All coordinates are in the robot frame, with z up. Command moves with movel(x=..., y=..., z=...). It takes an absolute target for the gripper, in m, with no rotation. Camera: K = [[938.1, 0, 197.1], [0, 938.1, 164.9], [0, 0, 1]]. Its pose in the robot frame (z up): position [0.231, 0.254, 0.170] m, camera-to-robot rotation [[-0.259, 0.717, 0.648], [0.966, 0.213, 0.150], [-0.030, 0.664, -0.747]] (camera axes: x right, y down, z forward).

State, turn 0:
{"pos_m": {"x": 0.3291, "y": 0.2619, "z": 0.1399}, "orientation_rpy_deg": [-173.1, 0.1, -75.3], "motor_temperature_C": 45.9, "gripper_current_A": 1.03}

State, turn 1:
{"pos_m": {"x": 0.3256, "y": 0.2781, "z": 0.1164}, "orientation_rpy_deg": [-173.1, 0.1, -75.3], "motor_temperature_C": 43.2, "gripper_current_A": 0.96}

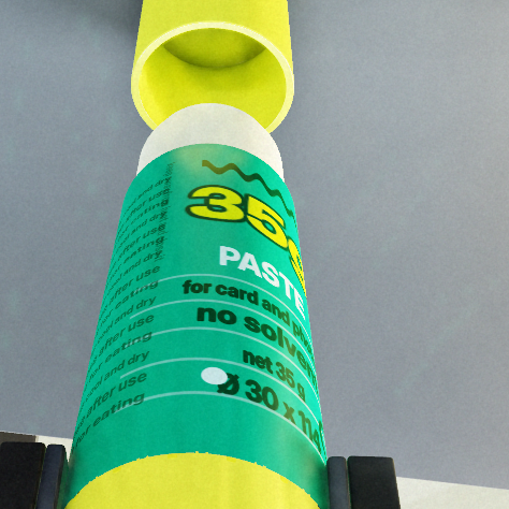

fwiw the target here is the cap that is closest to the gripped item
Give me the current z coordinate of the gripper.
0.1164 m
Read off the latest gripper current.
0.96 A
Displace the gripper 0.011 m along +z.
movel(x=0.3256, y=0.2781, z=0.1274)
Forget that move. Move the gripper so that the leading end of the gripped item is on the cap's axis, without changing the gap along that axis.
movel(x=0.3132, y=0.2749, z=0.1164)
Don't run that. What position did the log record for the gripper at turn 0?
{"x": 0.3291, "y": 0.2619, "z": 0.1399}
